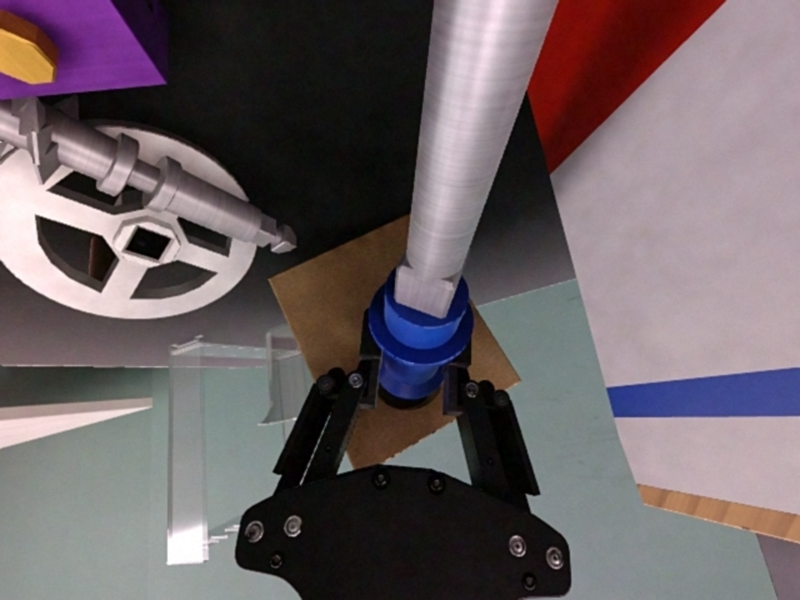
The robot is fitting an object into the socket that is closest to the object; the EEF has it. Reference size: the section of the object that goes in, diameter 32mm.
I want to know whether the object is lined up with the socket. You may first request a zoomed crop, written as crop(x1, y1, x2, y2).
crop(150, 110, 580, 540)
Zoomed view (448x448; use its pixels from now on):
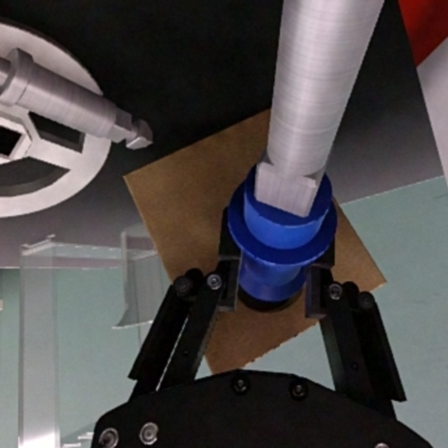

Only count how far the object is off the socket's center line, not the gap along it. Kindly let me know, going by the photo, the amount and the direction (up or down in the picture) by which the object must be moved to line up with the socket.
Down, 2.6 mm

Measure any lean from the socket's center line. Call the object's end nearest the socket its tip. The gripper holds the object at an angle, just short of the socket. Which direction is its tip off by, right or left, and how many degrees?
Left, 1.8 degrees

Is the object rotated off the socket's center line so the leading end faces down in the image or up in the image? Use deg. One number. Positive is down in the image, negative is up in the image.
13.5

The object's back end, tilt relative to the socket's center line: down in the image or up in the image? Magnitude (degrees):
Up, 13.5°

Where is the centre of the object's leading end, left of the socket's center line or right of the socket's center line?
Right

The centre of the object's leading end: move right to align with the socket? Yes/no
No

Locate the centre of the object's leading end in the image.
[271, 263]

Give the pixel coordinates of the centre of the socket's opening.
[267, 271]

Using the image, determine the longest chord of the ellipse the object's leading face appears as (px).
76 px

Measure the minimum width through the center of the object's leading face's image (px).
71 px

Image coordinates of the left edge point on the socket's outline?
[227, 271]

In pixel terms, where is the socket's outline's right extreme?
[307, 271]

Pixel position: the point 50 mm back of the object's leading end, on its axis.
[284, 205]

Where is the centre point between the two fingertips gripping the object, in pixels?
[277, 222]

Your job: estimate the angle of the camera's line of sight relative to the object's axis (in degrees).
20.4°

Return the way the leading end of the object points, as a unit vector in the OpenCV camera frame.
[-0.05, 0.51, 0.86]

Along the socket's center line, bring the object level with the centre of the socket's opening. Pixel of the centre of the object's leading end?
[270, 265]
